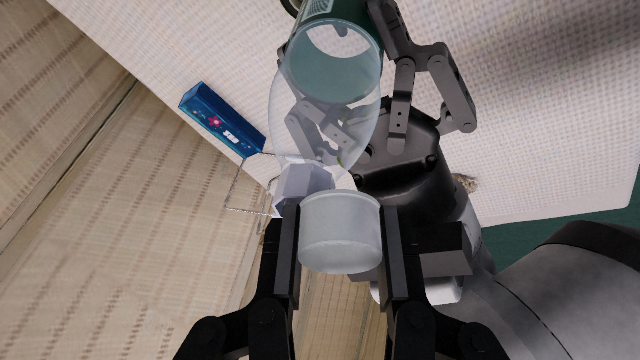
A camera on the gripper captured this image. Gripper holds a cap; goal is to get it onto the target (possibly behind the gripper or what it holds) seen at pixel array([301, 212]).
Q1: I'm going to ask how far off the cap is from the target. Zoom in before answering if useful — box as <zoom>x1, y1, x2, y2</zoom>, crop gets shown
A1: <zoom>260, 140, 480, 360</zoom>
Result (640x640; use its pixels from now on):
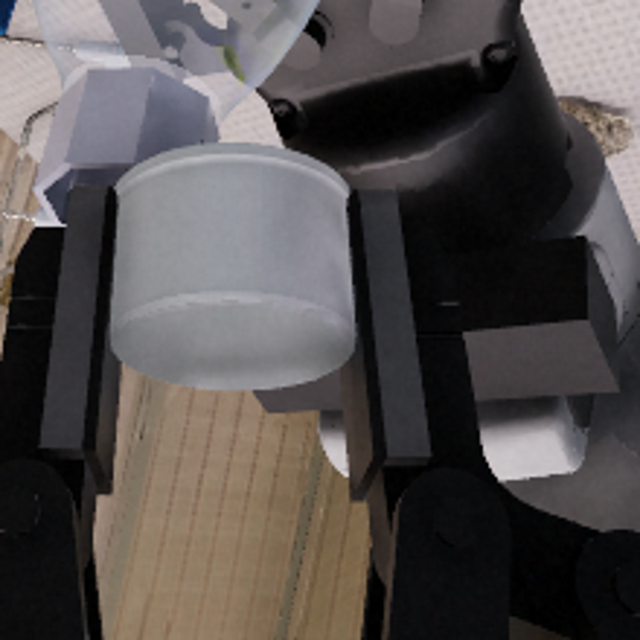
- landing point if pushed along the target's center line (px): [233, 190]
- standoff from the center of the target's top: 2.6 mm
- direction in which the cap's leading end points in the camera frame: [0.03, -0.82, 0.56]
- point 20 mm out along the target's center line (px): [93, 331]
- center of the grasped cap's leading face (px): [231, 206]
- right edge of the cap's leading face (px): [349, 214]
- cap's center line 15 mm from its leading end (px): [231, 304]
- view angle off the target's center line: 61°
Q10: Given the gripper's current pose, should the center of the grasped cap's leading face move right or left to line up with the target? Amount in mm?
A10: 16.1 mm left
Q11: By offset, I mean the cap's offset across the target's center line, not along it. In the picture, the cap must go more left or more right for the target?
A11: More left
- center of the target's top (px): [119, 210]
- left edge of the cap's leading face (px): [110, 197]
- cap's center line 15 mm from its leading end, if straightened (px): [217, 302]
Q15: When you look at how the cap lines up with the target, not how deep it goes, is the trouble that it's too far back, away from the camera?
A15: No
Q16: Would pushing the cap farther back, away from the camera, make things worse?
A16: No
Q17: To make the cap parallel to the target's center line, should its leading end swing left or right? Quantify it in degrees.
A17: 7° right
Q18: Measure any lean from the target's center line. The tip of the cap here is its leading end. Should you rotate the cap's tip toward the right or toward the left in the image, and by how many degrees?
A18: Toward the right, 7°
